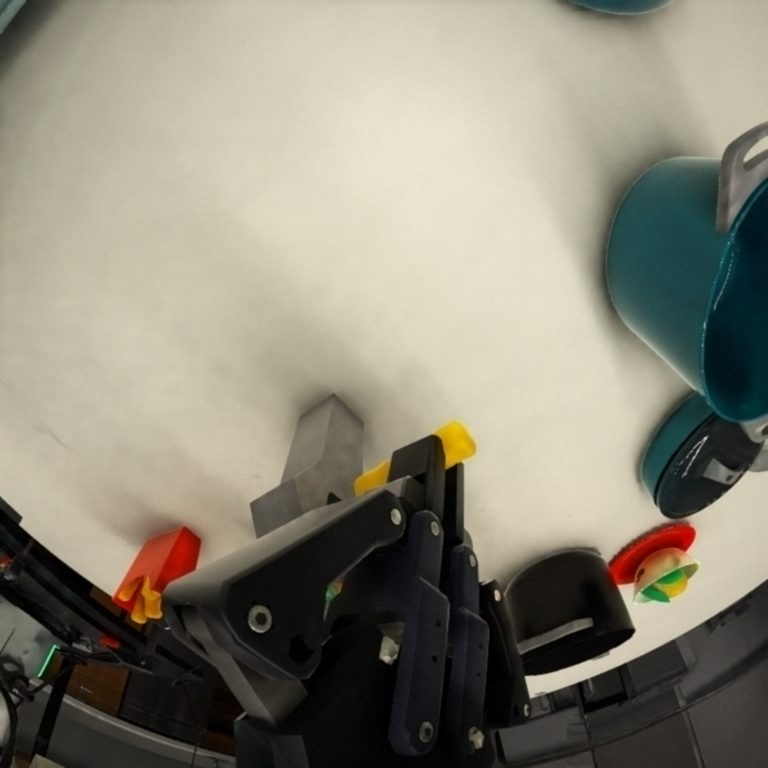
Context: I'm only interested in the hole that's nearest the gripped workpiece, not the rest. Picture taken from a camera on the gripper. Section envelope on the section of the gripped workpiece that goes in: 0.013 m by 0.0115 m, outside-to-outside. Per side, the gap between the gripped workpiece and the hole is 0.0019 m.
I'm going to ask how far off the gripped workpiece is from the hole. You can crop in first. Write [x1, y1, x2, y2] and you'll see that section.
[300, 440, 420, 560]
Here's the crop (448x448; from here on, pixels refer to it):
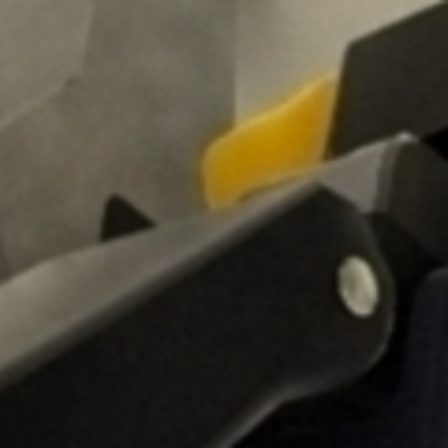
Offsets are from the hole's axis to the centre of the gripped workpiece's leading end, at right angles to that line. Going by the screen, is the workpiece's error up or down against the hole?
The error is up on the screen.
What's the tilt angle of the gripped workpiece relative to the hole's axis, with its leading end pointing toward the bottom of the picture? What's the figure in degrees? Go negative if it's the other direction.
1
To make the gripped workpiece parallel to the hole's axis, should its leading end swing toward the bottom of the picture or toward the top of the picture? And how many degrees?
up, 1°
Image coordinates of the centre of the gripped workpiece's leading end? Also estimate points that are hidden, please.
[226, 211]
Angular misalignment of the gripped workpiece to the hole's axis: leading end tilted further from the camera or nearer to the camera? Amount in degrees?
nearer, 1°
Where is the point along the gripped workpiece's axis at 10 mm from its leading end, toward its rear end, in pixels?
[297, 172]
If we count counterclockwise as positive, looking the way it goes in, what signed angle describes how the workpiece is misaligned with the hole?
17°
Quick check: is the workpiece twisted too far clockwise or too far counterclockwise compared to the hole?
counterclockwise
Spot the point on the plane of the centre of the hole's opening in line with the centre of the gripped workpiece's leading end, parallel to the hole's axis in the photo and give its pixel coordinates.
[177, 236]
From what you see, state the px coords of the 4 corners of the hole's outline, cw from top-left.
[105, 182], [194, 255], [187, 371], [89, 299]
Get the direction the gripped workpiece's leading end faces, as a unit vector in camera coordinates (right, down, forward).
[-0.79, 0.54, 0.29]
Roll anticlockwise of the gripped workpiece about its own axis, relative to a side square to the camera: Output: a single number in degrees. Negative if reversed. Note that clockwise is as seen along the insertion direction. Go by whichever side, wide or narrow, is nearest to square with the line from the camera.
-34
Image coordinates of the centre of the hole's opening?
[145, 276]
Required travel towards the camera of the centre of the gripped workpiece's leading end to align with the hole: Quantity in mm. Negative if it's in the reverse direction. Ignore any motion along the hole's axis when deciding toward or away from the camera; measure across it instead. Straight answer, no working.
10
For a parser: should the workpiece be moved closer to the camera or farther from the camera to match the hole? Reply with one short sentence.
It should be moved closer to the camera.
